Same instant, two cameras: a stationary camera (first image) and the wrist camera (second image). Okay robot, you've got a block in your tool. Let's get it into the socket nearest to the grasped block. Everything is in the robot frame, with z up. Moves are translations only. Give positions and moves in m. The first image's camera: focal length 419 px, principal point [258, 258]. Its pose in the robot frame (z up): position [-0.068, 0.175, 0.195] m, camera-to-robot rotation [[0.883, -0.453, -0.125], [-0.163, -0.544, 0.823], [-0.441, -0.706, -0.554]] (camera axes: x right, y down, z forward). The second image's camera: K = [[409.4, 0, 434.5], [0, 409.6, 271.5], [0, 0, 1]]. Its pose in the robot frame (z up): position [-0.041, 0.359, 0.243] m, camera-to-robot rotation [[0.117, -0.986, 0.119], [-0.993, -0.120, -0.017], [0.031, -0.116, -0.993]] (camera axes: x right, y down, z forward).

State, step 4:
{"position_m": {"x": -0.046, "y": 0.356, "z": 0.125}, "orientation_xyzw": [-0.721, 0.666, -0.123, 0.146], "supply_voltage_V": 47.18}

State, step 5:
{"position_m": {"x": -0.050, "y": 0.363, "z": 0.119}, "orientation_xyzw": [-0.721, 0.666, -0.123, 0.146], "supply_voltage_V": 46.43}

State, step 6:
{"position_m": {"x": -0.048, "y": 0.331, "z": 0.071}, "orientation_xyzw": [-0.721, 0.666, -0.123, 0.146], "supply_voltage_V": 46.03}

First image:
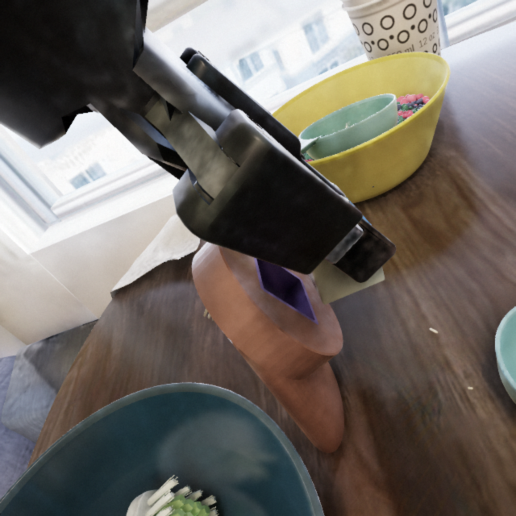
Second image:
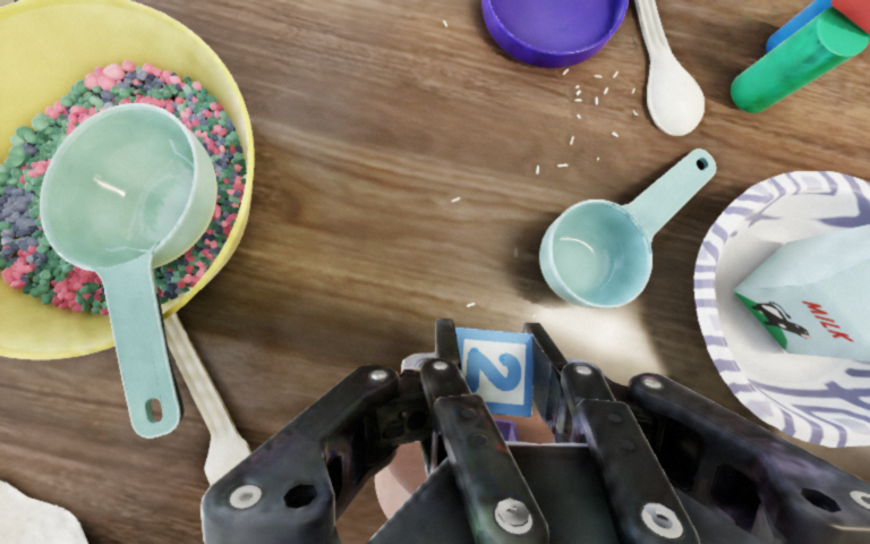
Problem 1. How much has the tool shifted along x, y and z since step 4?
{"x": -0.002, "y": -0.025, "z": -0.054}

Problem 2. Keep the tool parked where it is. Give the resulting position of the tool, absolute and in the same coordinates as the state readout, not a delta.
{"x": -0.048, "y": 0.331, "z": 0.071}
